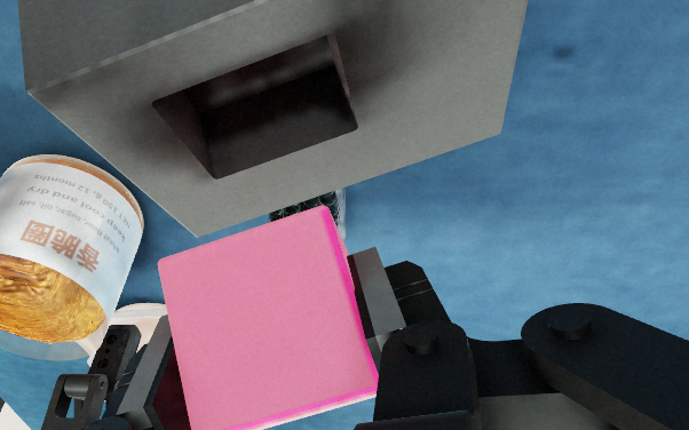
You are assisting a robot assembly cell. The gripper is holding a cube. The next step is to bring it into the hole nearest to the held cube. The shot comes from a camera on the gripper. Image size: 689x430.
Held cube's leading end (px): [260, 251]
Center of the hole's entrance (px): [265, 117]
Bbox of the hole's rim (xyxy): [149, 31, 358, 180]
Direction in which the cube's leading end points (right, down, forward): [-0.26, -0.90, 0.34]
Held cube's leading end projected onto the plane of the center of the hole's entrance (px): [232, 144]
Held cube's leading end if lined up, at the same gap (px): [298, 228]

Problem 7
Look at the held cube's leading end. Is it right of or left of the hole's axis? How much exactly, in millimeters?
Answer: Left, 9.2 mm

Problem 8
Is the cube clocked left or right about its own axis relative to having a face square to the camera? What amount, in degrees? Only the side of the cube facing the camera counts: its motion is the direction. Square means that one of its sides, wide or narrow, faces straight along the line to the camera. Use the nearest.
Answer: Left, 10 degrees

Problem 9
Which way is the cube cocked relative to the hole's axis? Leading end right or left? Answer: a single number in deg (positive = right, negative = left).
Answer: -1

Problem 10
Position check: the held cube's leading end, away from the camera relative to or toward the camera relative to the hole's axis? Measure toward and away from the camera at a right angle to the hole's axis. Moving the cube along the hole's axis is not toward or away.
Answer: Away

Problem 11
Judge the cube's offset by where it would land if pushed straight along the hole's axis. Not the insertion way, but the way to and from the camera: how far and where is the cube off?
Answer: 7.7 mm too far from the camera

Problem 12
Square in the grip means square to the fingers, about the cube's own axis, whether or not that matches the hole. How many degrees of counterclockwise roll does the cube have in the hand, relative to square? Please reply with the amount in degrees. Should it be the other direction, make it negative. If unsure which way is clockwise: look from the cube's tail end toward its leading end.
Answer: -1

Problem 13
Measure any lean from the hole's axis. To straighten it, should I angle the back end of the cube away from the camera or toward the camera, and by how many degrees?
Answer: Toward the camera, 4 degrees
